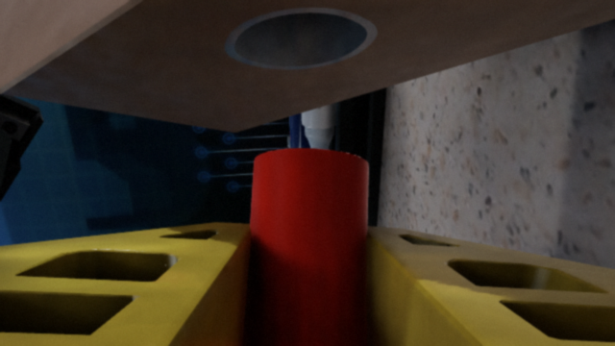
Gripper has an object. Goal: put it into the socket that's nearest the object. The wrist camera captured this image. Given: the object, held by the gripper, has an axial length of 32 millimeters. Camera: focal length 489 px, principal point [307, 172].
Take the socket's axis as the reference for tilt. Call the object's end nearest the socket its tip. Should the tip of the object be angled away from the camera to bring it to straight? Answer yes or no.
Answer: no
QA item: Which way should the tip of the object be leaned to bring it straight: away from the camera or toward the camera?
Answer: The tip should be leaned 4.5° toward the camera.
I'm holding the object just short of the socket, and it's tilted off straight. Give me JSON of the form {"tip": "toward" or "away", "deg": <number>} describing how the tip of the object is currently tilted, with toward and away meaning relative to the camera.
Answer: {"tip": "away", "deg": 4.5}
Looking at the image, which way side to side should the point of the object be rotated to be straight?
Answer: Left
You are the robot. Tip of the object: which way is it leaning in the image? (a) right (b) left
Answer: a
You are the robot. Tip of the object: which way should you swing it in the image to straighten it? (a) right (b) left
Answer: b
